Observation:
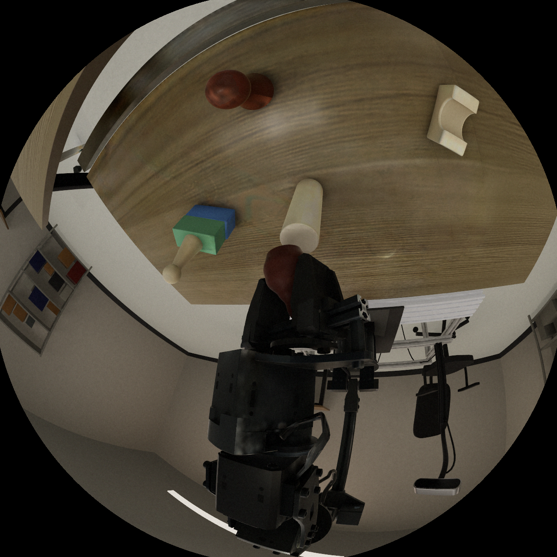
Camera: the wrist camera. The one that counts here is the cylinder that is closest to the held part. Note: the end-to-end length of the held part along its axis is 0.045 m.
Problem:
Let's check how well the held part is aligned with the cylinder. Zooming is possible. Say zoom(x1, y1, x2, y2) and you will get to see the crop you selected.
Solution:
zoom(240, 180, 360, 300)
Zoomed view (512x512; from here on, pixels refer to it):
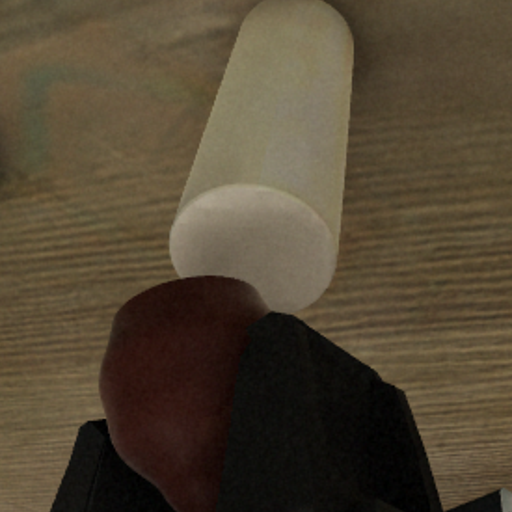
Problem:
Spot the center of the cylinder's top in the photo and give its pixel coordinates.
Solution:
(251, 258)
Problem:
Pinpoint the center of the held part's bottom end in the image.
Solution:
(187, 317)
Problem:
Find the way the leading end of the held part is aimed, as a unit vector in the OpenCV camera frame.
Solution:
[-0.16, -0.91, 0.37]
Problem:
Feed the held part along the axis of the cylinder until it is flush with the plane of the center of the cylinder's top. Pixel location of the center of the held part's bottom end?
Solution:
(202, 264)
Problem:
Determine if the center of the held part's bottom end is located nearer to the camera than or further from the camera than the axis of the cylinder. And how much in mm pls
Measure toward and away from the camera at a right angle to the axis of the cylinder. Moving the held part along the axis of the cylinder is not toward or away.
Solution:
Further, 4.2 mm
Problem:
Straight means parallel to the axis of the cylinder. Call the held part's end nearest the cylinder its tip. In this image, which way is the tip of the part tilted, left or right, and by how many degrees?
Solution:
Left, 23 degrees
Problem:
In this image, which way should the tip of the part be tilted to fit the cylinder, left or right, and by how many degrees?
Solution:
Right, 23 degrees
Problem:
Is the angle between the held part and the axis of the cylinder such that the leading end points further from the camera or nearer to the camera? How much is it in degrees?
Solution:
Nearer, 15°
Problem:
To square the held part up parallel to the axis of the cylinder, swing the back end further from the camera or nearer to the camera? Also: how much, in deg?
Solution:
Nearer, 15°
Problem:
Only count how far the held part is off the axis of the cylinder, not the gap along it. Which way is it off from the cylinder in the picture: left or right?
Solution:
Left
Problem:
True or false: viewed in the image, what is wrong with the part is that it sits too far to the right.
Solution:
False
